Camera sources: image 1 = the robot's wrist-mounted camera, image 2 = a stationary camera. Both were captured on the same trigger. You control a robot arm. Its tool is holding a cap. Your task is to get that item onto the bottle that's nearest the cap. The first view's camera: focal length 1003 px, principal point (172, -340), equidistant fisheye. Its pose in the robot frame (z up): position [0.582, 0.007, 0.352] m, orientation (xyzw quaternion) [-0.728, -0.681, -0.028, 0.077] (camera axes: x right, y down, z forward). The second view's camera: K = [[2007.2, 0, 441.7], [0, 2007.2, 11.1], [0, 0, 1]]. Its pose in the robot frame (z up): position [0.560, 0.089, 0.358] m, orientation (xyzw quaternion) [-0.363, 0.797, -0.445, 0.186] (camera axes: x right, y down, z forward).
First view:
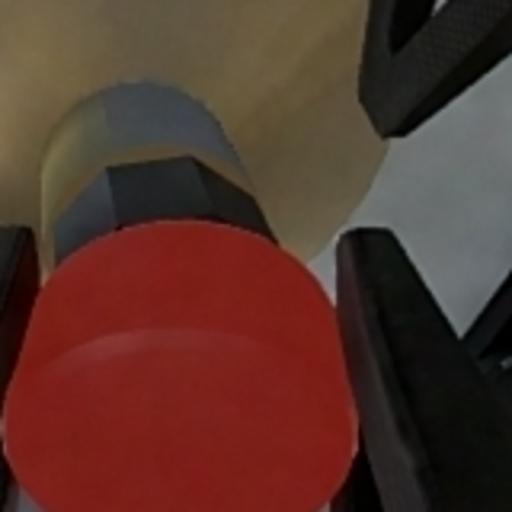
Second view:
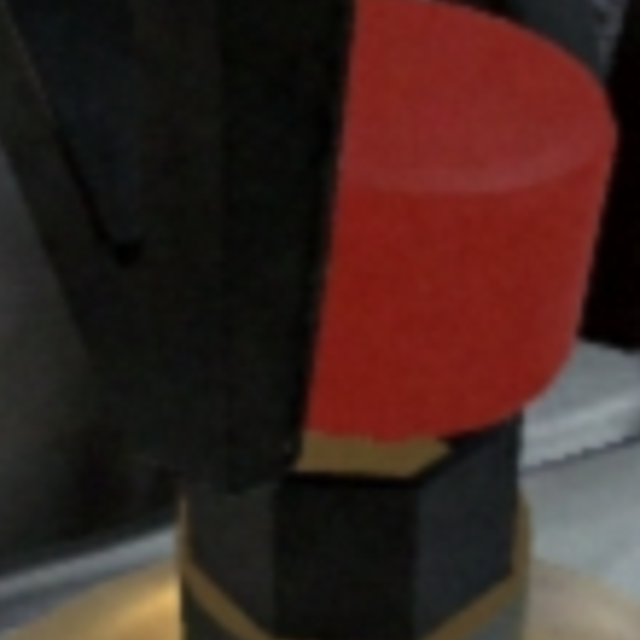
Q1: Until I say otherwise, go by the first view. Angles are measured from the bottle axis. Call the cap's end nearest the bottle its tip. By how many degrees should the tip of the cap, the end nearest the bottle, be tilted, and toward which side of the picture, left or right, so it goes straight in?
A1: 10.6° to the left
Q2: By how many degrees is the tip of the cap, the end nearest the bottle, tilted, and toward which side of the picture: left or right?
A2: 10.6° to the right
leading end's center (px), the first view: (183, 336)
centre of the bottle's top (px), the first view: (177, 314)
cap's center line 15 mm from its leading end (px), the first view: (179, 425)
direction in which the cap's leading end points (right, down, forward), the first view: [0.03, 0.03, 1.00]
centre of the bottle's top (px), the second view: (355, 365)
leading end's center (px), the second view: (356, 317)
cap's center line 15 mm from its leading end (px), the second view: (383, 137)
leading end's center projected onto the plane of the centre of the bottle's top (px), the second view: (356, 364)
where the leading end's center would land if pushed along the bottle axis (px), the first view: (177, 314)
